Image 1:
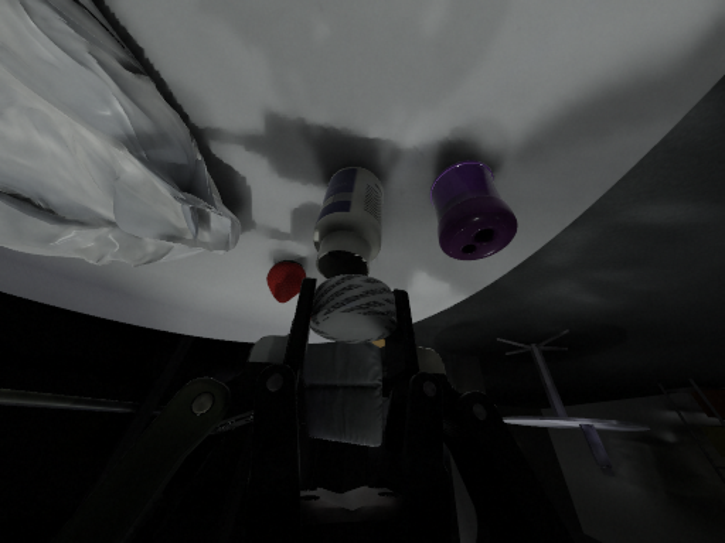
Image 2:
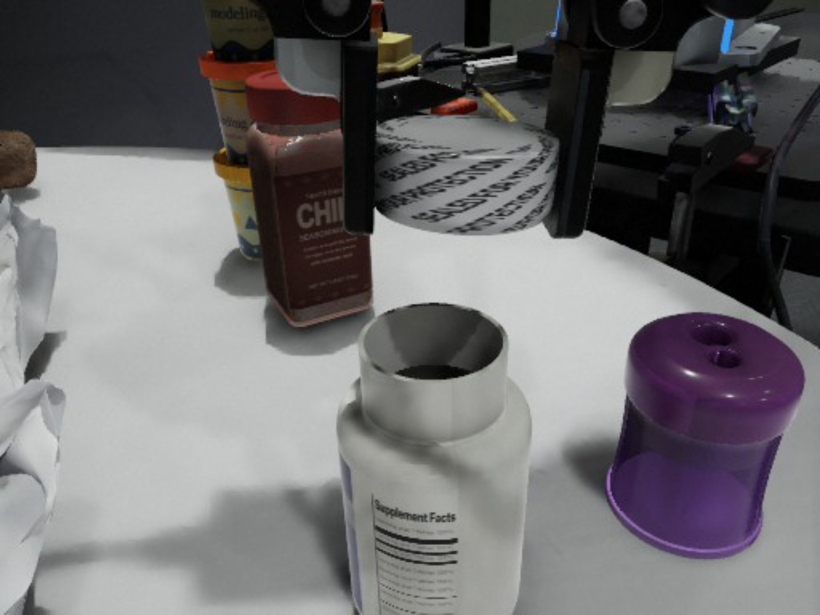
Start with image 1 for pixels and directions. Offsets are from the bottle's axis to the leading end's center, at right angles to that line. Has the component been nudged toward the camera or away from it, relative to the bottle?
Toward it
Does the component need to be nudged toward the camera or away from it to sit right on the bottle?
Away from it
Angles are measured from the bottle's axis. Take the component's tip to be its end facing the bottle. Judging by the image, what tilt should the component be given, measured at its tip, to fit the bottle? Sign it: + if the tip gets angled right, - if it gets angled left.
4°
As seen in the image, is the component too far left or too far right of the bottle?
Too far right
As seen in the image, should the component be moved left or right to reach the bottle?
Left
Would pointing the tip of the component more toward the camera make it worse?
No
